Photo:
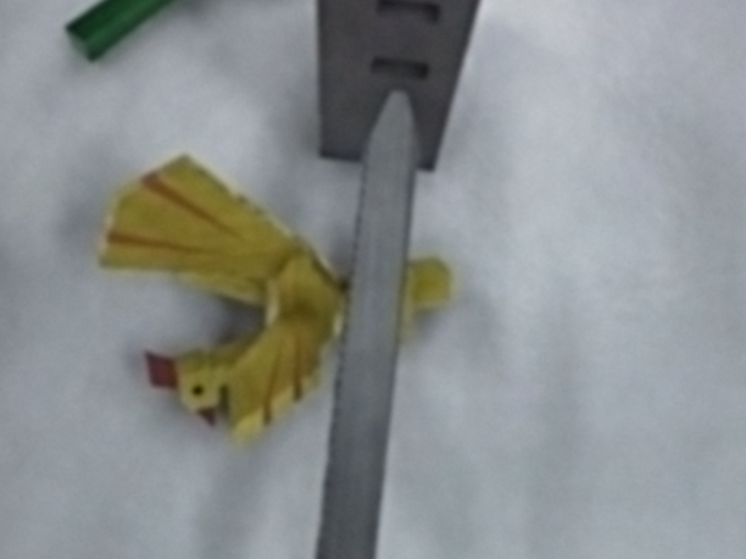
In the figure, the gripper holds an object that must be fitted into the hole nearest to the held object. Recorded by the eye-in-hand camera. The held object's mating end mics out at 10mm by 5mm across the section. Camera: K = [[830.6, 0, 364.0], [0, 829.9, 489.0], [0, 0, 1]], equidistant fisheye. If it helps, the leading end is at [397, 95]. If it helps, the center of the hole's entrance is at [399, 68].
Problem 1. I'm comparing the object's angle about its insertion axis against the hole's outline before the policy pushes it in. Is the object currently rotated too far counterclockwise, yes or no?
No.
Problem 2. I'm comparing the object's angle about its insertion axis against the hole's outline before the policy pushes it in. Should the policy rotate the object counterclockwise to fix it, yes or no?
Yes.
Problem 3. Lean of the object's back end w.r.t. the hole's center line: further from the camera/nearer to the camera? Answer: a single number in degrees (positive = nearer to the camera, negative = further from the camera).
3
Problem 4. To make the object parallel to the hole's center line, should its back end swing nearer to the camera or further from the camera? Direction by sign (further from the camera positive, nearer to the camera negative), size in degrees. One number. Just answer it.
3
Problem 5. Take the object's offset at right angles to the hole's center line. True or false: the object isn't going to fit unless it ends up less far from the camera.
True
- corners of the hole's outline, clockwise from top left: [371, 56], [430, 63], [426, 80], [370, 73]
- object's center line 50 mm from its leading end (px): [370, 328]
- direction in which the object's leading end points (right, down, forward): [0.11, -0.98, 0.13]
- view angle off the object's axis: 55 degrees
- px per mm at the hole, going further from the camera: 2.8
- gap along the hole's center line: 0.0041 m
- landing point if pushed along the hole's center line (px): [399, 79]
